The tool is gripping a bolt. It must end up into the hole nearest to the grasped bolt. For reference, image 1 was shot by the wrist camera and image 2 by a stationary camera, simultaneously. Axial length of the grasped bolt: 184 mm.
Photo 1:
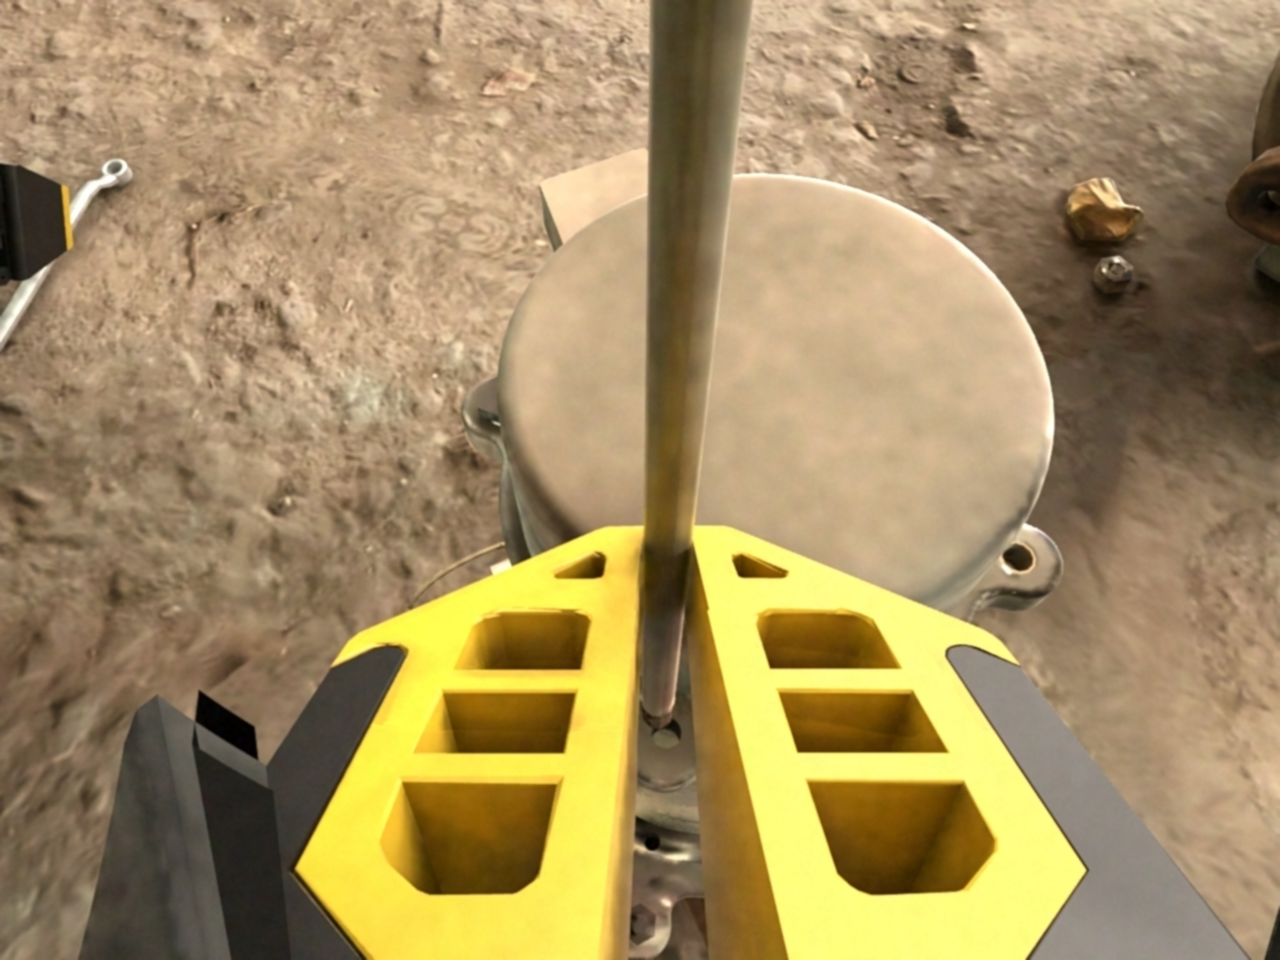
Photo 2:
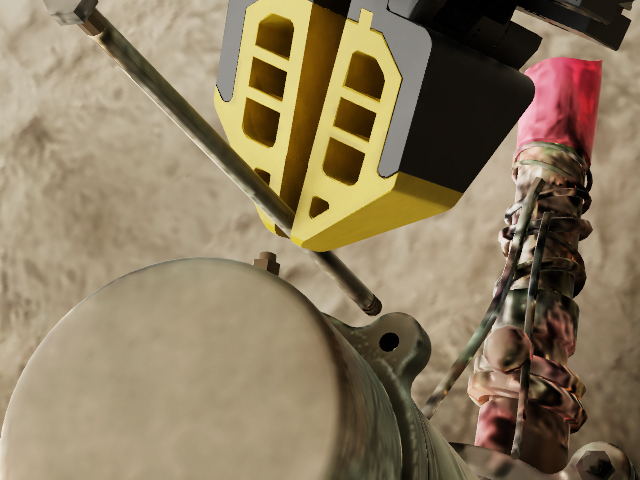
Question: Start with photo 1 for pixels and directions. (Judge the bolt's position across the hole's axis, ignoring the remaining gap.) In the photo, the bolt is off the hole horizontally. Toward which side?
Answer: The left side
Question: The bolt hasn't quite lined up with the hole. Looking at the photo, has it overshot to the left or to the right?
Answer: It has overshot to the left.
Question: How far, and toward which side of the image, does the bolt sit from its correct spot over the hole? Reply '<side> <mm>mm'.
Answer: left 2.2mm
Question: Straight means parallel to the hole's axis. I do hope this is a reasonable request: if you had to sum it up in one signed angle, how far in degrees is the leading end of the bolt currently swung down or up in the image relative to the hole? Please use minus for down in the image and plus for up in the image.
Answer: -3°
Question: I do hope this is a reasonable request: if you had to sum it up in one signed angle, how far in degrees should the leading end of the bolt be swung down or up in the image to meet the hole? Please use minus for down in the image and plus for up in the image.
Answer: +3°
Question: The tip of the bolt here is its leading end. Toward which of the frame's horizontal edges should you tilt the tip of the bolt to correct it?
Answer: Toward the top edge
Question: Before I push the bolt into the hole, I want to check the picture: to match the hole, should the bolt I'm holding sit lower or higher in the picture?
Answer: higher
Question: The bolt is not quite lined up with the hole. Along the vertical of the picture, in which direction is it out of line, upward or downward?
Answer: Downward
